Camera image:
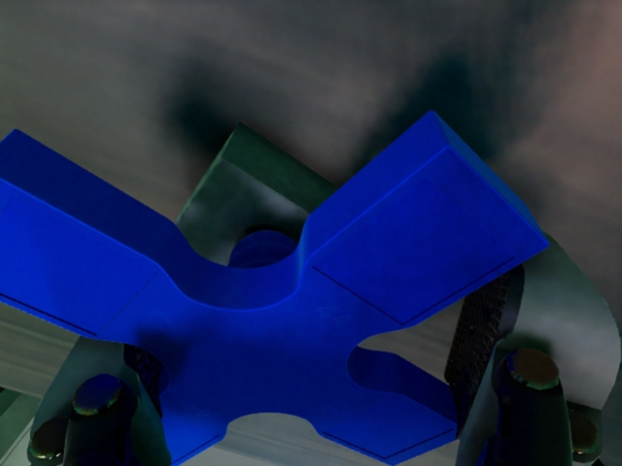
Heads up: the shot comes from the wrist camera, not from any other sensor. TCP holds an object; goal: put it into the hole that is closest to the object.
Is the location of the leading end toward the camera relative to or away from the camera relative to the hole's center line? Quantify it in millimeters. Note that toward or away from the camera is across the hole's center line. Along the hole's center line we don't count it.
toward, 5 mm
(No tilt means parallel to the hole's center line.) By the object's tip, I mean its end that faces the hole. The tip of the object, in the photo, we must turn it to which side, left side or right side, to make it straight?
right
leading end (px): [269, 250]
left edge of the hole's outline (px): [234, 243]
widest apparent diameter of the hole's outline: 73 px
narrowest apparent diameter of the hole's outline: 52 px
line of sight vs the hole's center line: 44°
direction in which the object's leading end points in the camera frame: [-0.01, -0.65, 0.76]
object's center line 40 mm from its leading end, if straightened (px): [236, 366]
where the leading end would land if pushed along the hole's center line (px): [271, 240]
